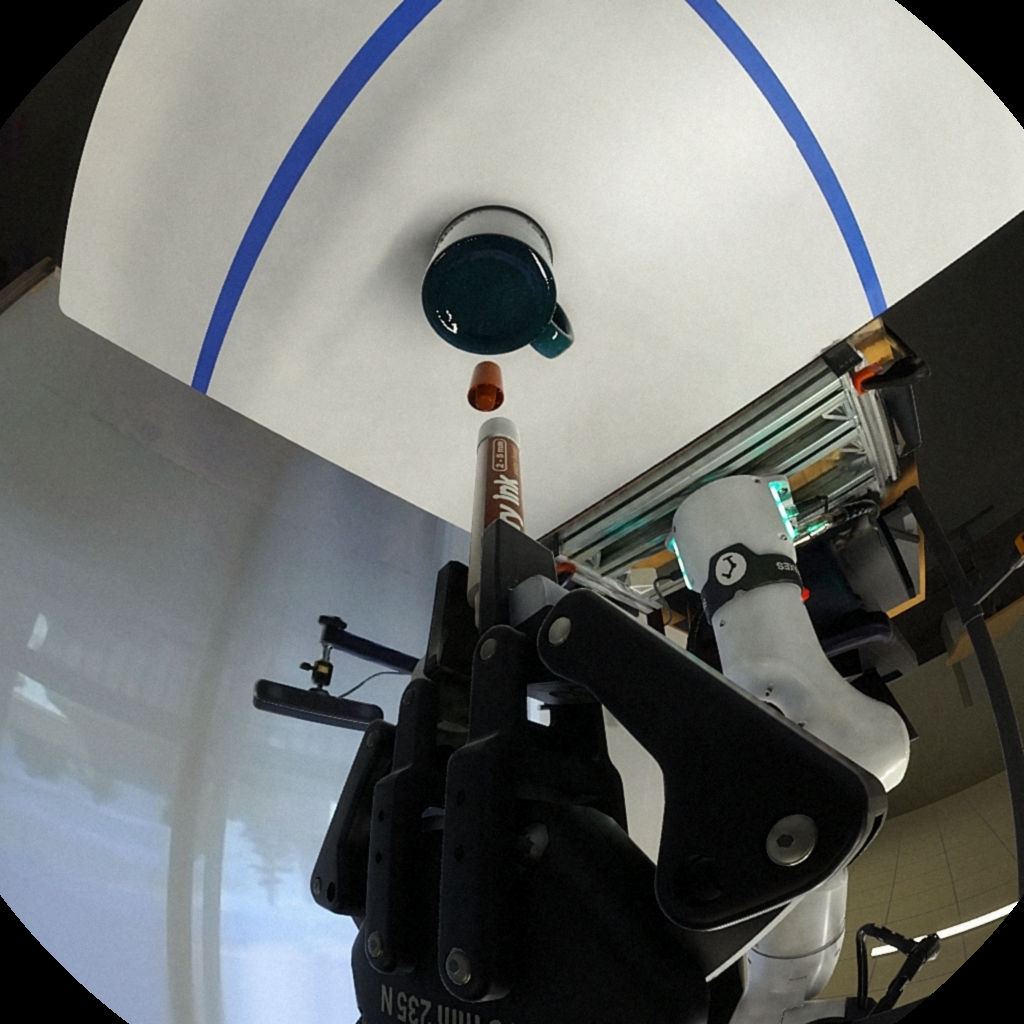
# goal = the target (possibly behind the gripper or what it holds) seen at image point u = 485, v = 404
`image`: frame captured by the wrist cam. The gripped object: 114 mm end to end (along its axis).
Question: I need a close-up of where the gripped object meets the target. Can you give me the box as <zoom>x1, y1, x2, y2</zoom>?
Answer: <zoom>420, 370, 540, 490</zoom>
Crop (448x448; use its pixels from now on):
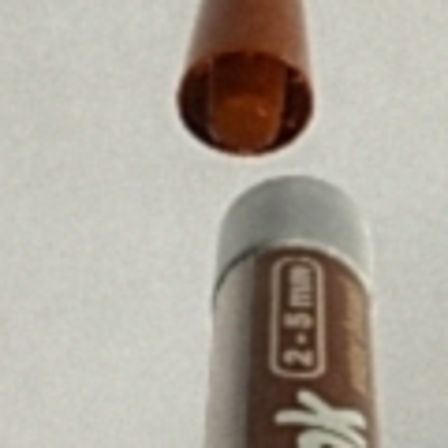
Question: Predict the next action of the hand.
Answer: Swing the gripped object's tail end 12.7 degrees further from the camera, pivoting on its leading end. Move the gripped object 6.8 mm to the left. Then slide it straight on.
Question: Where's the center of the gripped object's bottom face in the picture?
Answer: (293, 242)
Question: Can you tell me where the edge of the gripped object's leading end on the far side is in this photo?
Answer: (290, 307)
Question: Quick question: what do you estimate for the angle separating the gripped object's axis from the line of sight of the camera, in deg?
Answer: 28.4 degrees
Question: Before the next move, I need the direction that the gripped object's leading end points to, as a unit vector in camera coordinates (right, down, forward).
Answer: [-0.02, -0.62, 0.78]
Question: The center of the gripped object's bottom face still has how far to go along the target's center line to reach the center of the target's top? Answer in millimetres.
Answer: 22.0 mm
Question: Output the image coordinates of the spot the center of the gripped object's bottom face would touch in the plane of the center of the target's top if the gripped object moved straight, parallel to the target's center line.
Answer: (297, 129)
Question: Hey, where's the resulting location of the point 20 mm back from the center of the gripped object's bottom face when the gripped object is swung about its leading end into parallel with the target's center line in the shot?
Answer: (290, 363)
